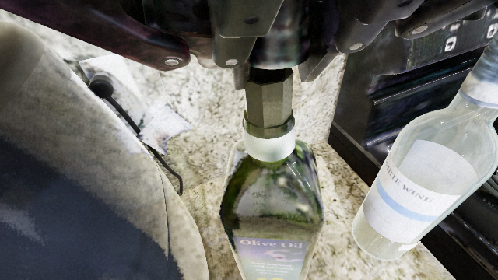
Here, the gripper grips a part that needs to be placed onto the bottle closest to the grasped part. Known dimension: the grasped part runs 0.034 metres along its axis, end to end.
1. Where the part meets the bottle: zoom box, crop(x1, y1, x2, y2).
crop(190, 0, 330, 140)
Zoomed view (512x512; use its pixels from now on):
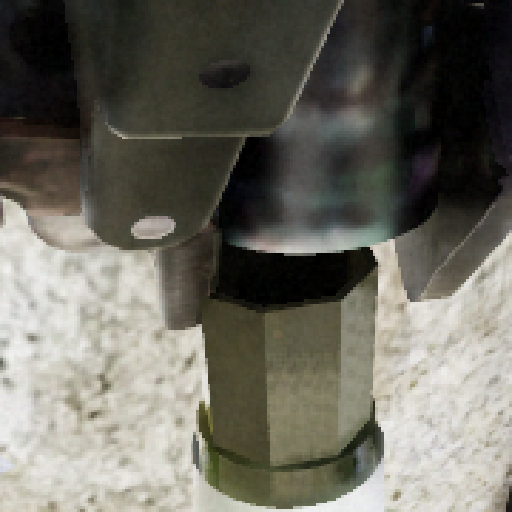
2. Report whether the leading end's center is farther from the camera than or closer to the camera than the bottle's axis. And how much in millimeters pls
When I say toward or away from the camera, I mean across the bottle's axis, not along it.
farther, 1.8 mm
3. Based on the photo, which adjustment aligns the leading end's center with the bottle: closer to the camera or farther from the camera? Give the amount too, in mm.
closer, 1.8 mm
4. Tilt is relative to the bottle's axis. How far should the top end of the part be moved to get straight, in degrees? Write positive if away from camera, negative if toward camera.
-3°
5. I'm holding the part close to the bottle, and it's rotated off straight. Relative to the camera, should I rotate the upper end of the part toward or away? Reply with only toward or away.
toward
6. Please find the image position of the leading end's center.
(313, 199)
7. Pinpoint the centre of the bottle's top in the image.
(280, 259)
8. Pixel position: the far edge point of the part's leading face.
(310, 155)
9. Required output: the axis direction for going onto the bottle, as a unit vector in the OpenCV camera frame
[0.08, 0.70, 0.71]
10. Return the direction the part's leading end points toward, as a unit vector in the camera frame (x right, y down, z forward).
[0.09, 0.74, 0.67]
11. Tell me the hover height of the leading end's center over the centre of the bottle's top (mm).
7.2 mm
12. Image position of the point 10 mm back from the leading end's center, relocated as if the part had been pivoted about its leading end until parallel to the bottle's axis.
(313, 118)
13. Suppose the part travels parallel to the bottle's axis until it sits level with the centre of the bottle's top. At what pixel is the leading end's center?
(313, 251)
